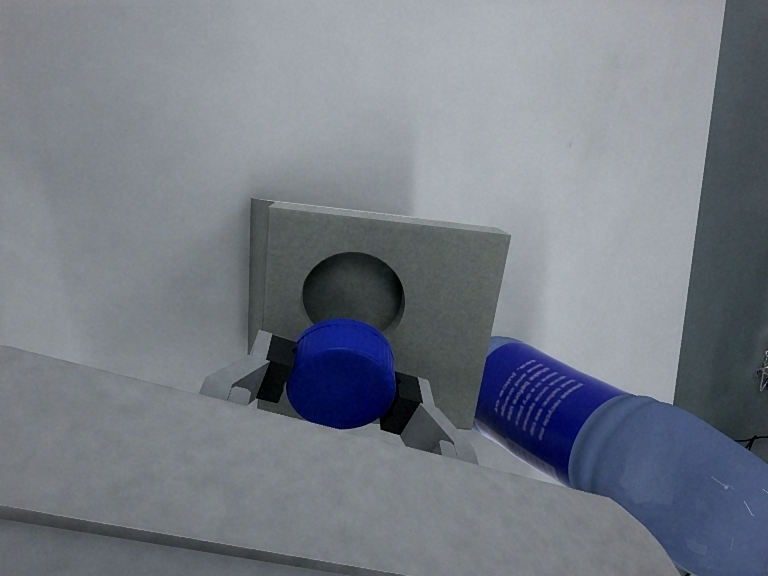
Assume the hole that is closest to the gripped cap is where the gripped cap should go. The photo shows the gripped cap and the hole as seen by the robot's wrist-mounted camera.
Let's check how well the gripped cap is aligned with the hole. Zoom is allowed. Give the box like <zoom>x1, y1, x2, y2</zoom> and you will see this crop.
<zoom>260, 190, 520, 450</zoom>
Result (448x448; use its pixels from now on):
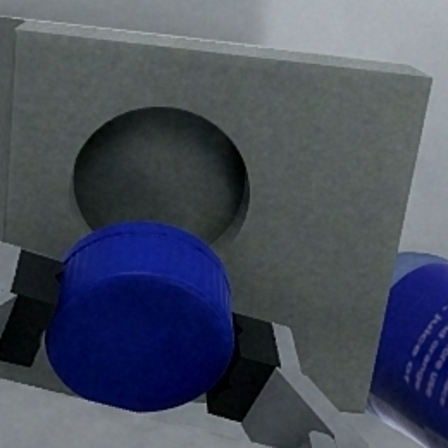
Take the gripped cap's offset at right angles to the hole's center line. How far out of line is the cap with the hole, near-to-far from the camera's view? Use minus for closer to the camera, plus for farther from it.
+17 mm
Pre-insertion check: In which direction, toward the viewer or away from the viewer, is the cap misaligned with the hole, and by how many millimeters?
Away from the viewer, 17 mm
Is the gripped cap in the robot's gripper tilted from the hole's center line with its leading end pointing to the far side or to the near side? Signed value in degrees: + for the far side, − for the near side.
-13
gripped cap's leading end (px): [141, 294]
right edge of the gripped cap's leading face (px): [229, 293]
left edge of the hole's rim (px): [67, 195]
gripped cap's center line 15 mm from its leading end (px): [139, 339]
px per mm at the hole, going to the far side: 3.8
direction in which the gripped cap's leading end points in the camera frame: [-0.06, -0.50, 0.86]
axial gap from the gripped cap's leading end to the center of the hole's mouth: 21 mm
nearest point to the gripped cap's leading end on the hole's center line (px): [160, 224]
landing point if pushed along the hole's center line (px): [142, 258]
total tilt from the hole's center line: 13 degrees
